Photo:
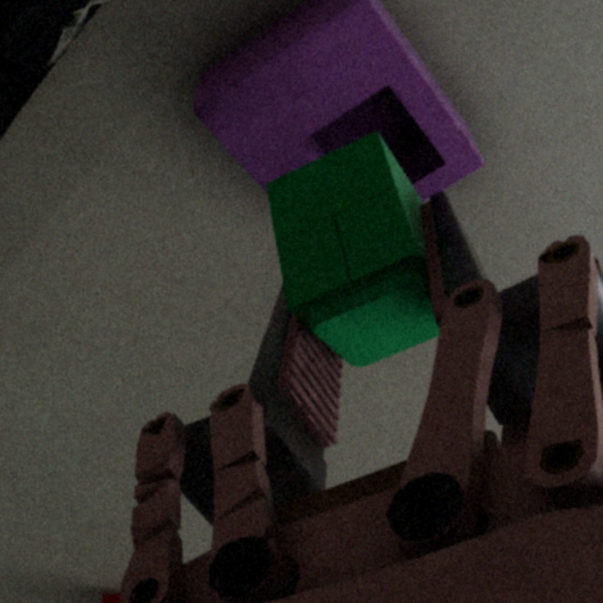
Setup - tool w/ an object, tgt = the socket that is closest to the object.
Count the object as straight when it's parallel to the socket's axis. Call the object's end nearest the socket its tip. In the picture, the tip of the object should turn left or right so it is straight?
right
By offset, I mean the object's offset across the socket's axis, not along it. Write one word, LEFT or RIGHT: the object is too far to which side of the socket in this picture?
LEFT
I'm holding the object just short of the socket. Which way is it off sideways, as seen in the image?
Left.
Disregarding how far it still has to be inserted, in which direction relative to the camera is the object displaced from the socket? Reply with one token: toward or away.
toward
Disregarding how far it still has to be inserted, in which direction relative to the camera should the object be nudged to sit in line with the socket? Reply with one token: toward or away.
away
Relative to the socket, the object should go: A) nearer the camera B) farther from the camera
B
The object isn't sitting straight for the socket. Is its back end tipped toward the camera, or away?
Away
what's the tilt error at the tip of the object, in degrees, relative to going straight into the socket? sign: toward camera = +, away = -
+15°
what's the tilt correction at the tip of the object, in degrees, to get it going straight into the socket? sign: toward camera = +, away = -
-15°
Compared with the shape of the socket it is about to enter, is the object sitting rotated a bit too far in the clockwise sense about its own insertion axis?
Yes
